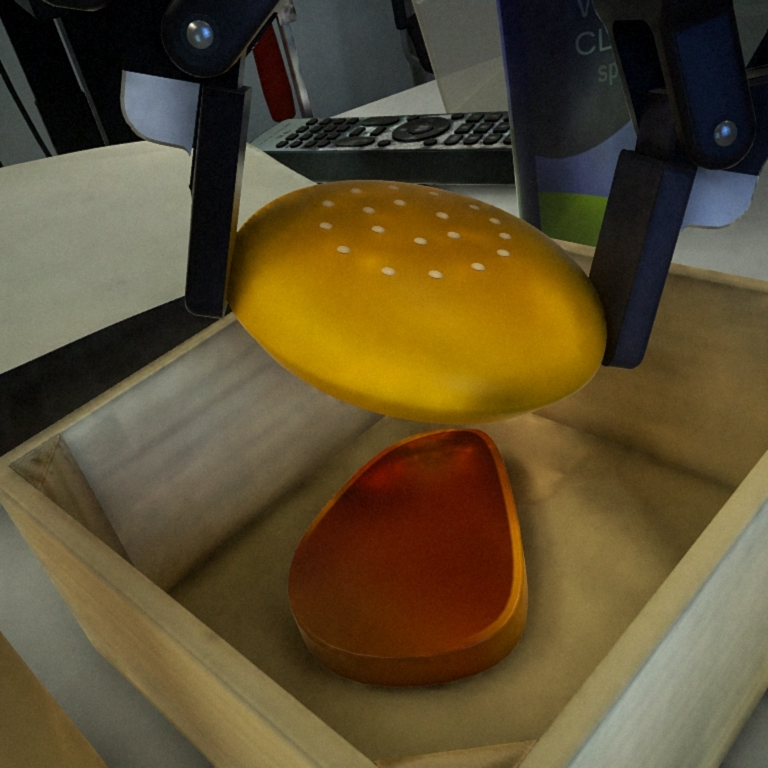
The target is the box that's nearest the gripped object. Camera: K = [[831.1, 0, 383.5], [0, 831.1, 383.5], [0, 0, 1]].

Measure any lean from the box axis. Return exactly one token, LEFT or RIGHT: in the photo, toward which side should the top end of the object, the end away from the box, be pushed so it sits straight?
LEFT

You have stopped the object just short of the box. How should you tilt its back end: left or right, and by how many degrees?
Left, 21°

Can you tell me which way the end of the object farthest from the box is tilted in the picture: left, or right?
Right

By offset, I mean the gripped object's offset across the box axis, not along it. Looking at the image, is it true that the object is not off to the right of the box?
No

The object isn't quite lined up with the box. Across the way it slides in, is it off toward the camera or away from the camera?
away

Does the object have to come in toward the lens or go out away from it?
in
